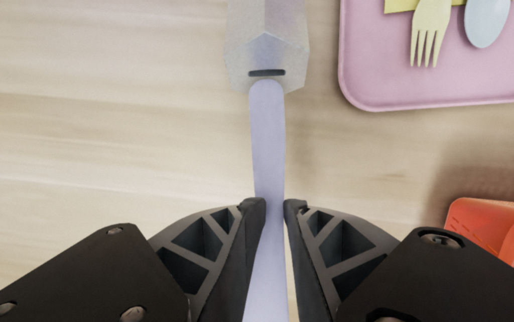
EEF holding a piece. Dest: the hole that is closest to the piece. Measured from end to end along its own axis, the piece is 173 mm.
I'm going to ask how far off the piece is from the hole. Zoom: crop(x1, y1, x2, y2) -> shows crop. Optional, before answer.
crop(190, 40, 340, 190)
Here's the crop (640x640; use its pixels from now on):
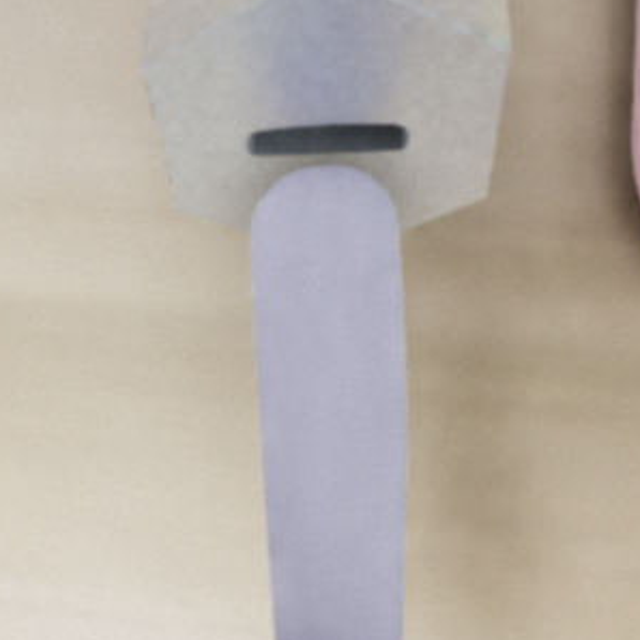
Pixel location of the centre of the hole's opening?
(327, 139)
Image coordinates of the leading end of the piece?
(325, 169)
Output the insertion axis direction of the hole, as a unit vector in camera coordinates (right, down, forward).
[0.01, -0.92, 0.39]
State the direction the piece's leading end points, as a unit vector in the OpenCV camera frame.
[0.01, -0.92, 0.39]
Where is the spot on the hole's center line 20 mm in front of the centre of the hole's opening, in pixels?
(327, 259)
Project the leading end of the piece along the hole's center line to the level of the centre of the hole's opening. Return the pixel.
(325, 152)
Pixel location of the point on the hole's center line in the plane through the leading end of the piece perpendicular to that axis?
(327, 156)
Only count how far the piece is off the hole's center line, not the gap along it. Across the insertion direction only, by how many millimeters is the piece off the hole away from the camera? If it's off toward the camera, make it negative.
+2 mm
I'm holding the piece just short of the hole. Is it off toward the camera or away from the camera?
It's off away from the camera.
